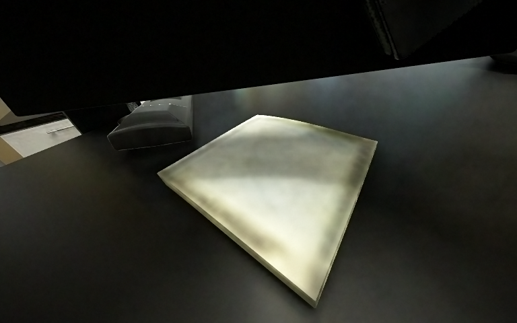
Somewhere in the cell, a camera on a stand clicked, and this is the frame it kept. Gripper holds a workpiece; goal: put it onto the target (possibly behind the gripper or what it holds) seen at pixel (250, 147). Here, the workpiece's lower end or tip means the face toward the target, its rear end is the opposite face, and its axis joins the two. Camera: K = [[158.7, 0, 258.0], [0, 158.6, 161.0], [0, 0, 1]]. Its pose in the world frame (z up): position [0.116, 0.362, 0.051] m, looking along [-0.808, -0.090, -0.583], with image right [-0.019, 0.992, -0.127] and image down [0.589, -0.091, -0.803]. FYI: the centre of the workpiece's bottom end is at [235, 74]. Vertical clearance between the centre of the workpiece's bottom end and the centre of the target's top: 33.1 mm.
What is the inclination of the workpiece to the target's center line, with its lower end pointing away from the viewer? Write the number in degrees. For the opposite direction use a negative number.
1
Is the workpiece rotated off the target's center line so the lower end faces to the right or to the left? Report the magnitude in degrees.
0 degrees
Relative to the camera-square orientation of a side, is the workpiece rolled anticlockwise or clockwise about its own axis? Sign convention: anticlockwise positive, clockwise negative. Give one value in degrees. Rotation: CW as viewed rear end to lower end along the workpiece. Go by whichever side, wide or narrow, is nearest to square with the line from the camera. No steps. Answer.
-11
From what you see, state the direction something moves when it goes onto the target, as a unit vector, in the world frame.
[0.00, 0.00, -1.00]
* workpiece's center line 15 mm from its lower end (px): [225, 23]
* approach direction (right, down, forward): [0.13, 0.80, 0.58]
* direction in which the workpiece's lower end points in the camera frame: [0.13, 0.79, 0.60]
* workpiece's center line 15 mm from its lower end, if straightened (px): [226, 23]
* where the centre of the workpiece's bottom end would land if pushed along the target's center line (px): [249, 147]
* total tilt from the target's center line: 1 degree
